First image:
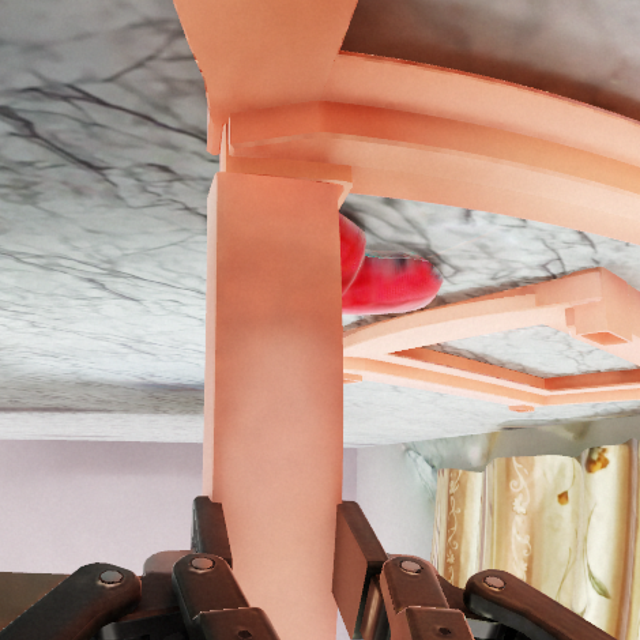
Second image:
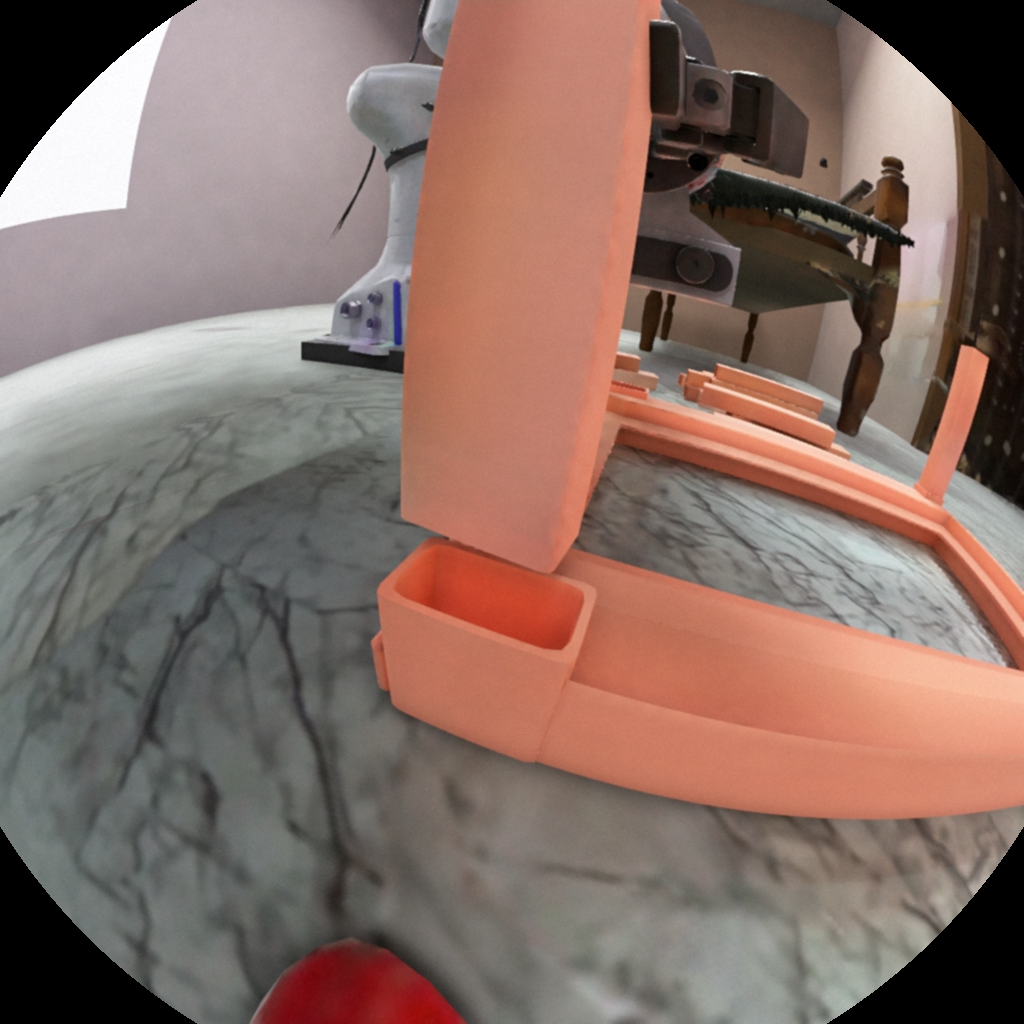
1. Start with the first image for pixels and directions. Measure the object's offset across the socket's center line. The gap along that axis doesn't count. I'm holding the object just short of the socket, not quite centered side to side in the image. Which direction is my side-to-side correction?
Rightward.
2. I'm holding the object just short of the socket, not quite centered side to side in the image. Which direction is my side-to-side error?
Leftward.
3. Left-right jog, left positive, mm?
-4 mm
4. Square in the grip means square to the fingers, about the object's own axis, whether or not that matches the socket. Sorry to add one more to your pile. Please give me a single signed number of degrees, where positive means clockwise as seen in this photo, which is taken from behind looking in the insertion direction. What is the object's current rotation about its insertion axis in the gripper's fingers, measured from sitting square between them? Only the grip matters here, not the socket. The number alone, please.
3
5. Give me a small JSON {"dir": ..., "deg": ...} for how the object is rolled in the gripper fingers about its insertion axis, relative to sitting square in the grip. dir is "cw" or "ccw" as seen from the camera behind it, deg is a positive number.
{"dir": "cw", "deg": 3}
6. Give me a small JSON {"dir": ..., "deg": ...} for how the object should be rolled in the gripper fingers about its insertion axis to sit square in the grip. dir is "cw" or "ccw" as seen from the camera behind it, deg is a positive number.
{"dir": "ccw", "deg": 3}
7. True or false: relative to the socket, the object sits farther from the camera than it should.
False
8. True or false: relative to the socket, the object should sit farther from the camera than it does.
True
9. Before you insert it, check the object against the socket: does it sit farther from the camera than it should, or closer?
Closer
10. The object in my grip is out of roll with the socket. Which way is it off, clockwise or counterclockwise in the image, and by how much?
Clockwise, by 5°.
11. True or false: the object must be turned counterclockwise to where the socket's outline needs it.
True
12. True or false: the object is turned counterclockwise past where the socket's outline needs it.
False
